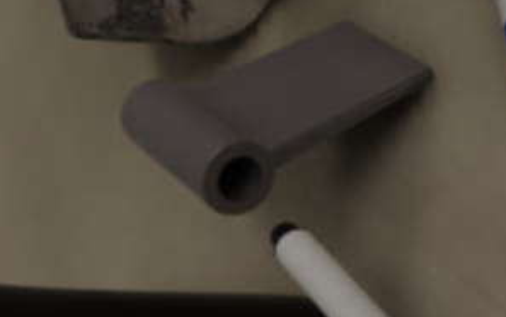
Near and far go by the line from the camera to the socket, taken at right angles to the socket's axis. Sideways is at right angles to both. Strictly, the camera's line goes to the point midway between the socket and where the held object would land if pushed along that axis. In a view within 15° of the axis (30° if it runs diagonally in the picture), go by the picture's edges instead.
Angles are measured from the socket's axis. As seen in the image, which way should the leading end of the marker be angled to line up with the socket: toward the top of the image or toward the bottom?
bottom
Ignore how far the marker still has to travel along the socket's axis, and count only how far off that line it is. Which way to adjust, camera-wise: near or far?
Far.
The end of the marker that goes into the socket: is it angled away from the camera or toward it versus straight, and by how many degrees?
Away from the camera, 6°
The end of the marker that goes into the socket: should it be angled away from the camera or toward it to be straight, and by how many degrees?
Toward the camera, 6°
